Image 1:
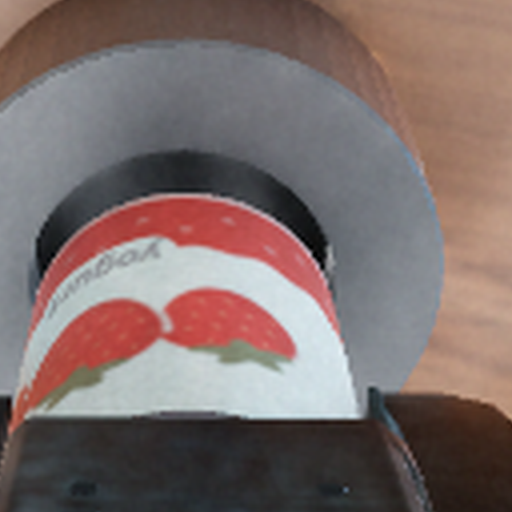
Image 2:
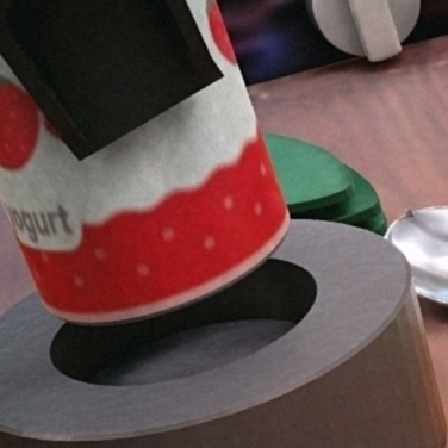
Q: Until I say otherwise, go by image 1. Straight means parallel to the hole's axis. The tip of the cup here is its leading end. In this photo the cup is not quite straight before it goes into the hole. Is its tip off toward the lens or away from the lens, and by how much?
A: Away from the lens, 5°
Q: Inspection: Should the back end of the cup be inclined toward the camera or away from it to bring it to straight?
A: The back end should be inclined 5° away from the camera.
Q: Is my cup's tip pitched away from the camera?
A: Yes.
